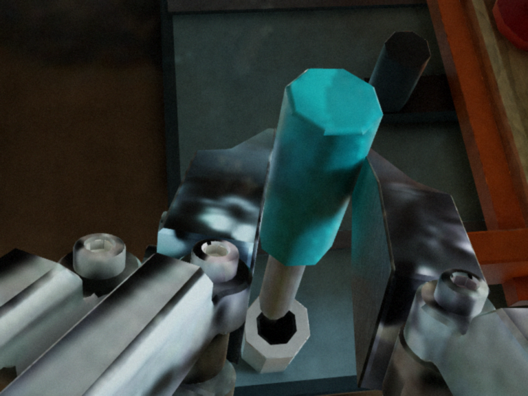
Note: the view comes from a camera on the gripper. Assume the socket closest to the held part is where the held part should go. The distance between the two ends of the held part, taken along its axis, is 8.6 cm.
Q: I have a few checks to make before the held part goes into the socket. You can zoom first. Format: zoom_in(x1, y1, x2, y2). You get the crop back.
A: zoom_in(200, 246, 350, 396)
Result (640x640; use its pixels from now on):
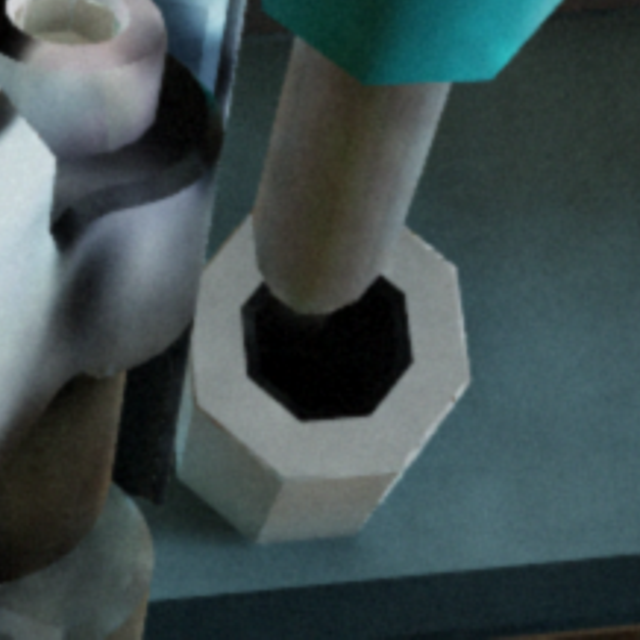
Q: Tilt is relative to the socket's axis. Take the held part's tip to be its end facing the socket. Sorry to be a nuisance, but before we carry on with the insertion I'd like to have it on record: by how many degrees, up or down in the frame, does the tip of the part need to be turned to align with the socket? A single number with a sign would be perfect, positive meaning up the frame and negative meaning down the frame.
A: +13°
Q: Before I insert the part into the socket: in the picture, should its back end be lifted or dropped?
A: Dropped
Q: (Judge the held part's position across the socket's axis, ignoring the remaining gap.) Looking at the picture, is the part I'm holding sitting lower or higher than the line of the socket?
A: lower
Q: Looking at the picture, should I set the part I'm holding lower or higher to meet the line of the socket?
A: higher
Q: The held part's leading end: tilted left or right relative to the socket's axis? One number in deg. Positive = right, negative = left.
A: -3
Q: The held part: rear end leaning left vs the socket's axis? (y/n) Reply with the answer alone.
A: No
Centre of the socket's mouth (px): x=326, y=334
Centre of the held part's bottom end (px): x=308, y=280
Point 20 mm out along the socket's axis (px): x=350, y=277
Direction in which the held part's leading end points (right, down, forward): [-0.12, 0.60, 0.79]
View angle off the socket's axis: 13°
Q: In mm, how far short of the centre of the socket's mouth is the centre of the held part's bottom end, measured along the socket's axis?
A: Unclear from nearly end-on: about 11 to 32 mm. A side view would help.
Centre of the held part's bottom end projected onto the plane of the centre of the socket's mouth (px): x=280, y=359
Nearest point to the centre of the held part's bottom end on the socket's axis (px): x=360, y=252
